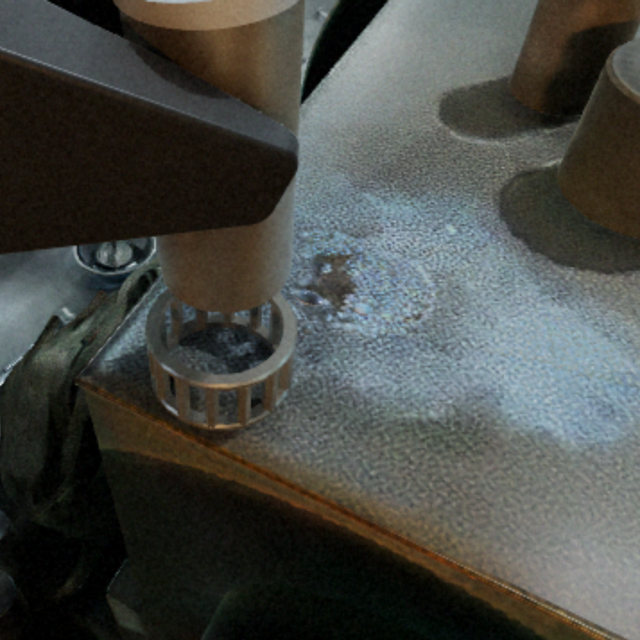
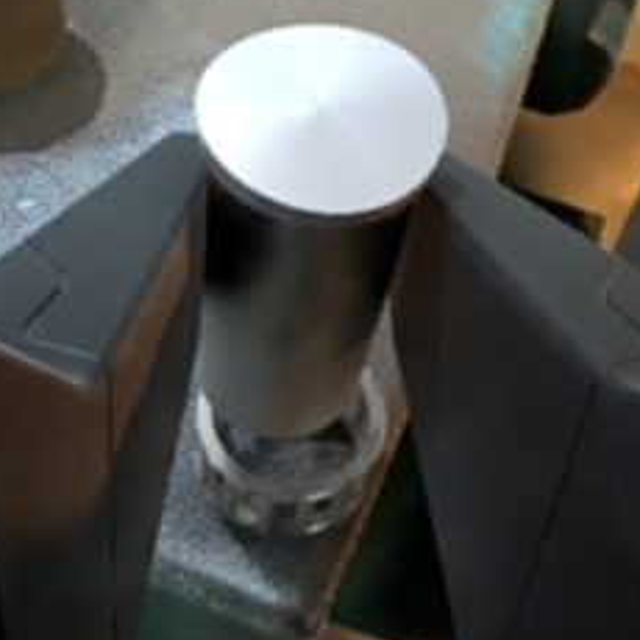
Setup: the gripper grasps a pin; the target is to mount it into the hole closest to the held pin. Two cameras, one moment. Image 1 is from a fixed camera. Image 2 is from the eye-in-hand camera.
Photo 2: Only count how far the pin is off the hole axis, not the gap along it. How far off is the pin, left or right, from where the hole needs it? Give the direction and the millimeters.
2.5 mm left

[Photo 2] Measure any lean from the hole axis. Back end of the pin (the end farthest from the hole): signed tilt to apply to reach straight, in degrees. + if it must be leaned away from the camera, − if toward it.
2°
